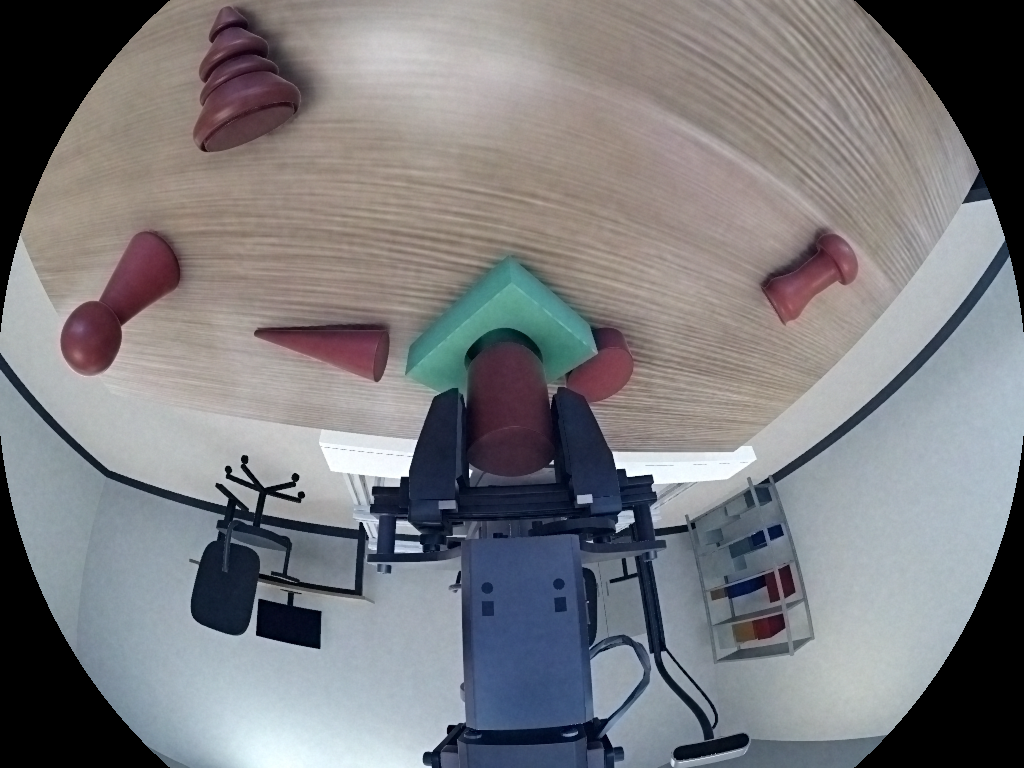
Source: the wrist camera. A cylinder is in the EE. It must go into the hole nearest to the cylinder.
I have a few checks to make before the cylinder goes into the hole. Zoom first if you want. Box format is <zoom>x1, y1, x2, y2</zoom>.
<zoom>400, 260, 600, 460</zoom>
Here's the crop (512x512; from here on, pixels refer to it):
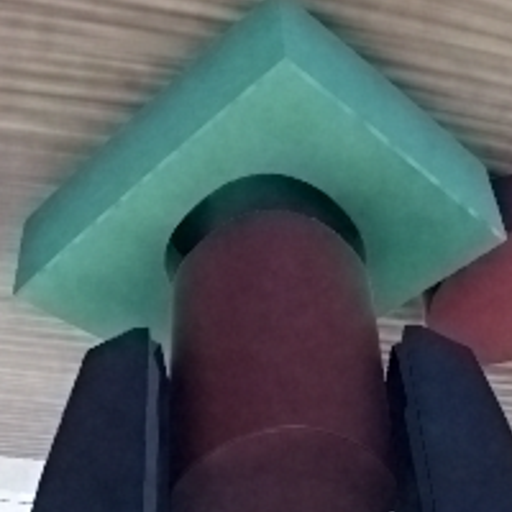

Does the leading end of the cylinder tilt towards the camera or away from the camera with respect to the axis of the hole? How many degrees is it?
Away, 0.6°
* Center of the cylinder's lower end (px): (275, 290)
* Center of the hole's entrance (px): (269, 263)
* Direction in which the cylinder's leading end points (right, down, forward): [-0.08, -0.78, 0.62]
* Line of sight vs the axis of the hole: 48.8°
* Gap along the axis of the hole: 6.1 mm
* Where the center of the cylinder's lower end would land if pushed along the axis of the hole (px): (273, 264)
